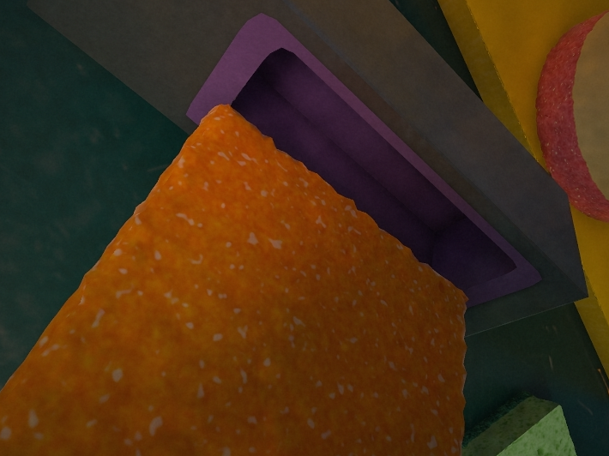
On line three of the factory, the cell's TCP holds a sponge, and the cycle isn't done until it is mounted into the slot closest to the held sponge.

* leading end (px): [328, 226]
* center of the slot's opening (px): [370, 198]
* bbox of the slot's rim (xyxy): [210, 41, 521, 304]
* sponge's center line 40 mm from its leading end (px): [273, 396]
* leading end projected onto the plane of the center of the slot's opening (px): [338, 196]
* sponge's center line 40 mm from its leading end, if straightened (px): [274, 395]
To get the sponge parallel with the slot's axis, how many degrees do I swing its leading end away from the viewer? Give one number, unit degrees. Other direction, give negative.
1
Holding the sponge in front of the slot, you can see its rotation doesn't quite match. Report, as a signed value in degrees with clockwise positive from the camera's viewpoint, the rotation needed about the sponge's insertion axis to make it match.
+2 degrees
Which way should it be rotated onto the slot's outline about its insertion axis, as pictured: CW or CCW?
CW
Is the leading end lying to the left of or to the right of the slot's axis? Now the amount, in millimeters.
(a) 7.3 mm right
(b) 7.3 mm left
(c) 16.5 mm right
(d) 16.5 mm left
b
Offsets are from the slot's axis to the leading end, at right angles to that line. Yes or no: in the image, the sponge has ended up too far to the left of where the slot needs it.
Yes
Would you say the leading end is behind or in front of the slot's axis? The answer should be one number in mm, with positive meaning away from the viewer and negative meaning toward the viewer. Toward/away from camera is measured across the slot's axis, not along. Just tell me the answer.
2.0
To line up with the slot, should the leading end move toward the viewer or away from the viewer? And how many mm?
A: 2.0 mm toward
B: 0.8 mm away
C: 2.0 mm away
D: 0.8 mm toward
A
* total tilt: 1°
